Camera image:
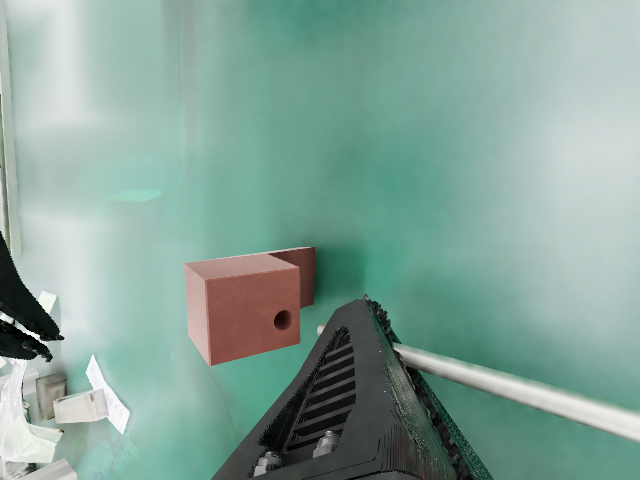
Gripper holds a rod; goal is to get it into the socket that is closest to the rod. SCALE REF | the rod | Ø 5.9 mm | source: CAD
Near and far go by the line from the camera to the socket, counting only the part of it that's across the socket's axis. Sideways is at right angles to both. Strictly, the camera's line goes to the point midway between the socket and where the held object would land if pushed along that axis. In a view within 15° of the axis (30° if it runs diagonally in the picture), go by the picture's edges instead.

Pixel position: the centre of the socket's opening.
(283, 320)

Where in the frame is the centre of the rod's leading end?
(322, 330)

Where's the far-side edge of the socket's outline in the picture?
(290, 325)

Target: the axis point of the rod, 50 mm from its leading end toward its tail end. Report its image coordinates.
(408, 356)

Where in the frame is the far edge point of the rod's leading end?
(327, 333)

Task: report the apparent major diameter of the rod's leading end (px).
14 px

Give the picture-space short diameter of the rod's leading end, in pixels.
12 px

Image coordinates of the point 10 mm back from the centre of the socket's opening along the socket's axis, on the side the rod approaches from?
(294, 328)

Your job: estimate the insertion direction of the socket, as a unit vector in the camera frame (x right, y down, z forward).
[-0.52, -0.13, 0.84]

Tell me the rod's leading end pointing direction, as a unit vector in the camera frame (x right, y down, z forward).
[-0.53, 0.04, 0.85]

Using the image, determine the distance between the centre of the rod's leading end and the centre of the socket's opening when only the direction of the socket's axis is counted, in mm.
8.1 mm

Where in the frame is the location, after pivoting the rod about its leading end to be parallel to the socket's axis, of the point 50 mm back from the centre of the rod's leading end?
(406, 383)

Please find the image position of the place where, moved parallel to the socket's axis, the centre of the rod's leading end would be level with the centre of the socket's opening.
(312, 324)

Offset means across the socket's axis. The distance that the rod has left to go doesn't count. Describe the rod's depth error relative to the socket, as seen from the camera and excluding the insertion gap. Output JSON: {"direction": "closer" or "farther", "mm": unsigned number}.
{"direction": "farther", "mm": 13.9}

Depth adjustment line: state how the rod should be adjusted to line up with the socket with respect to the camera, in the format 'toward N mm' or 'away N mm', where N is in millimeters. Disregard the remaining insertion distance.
toward 13.9 mm

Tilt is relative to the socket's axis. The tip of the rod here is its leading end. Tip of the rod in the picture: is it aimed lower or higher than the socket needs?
lower

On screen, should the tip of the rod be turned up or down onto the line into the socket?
up

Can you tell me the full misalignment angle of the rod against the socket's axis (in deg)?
10 deg
